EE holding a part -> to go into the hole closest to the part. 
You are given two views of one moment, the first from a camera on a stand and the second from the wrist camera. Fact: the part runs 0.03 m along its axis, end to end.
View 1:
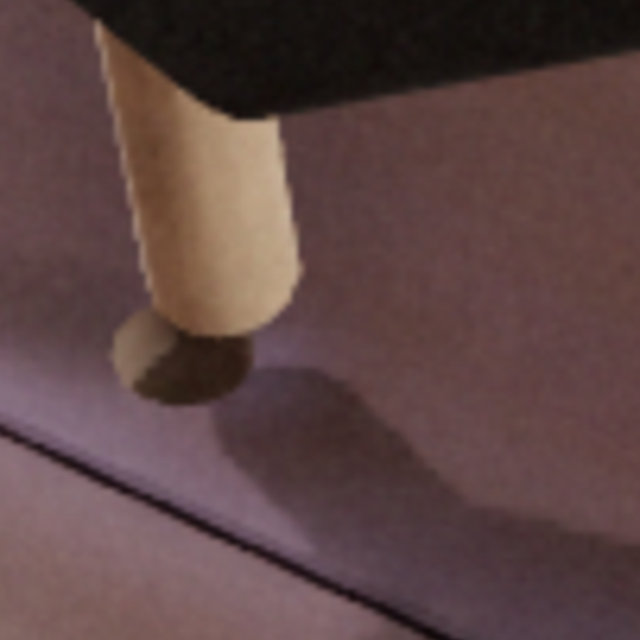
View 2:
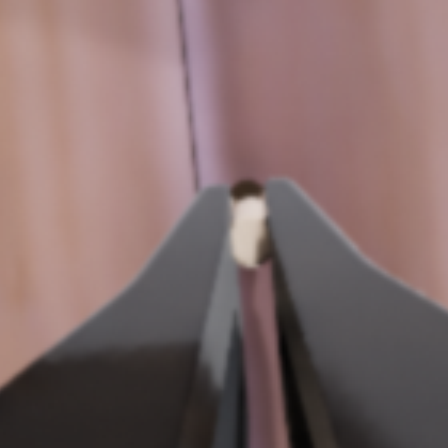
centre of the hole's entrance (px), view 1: (183, 351)
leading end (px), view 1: (225, 290)
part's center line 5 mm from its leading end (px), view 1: (208, 194)
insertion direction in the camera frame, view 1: [0.08, 0.67, 0.74]
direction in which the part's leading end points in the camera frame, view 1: [0.18, 0.69, 0.70]
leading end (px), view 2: (251, 218)
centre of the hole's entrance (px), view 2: (247, 199)
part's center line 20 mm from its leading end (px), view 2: (251, 232)
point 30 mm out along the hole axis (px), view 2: (253, 247)
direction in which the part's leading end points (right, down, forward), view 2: [0.03, 0.00, 1.00]
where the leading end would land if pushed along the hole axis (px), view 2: (251, 212)
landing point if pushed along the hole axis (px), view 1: (227, 364)
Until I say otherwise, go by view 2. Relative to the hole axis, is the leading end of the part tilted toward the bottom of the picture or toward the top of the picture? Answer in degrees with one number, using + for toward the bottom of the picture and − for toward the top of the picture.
6
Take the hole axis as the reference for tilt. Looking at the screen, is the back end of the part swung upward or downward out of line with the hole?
upward
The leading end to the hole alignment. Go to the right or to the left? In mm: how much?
0.4 mm left
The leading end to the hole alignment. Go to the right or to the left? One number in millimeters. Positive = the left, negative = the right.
0.4
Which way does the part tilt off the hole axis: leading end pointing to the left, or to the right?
right
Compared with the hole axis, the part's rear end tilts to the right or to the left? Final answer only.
left
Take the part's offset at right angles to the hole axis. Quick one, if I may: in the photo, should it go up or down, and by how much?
Up, 1.7 mm
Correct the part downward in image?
No
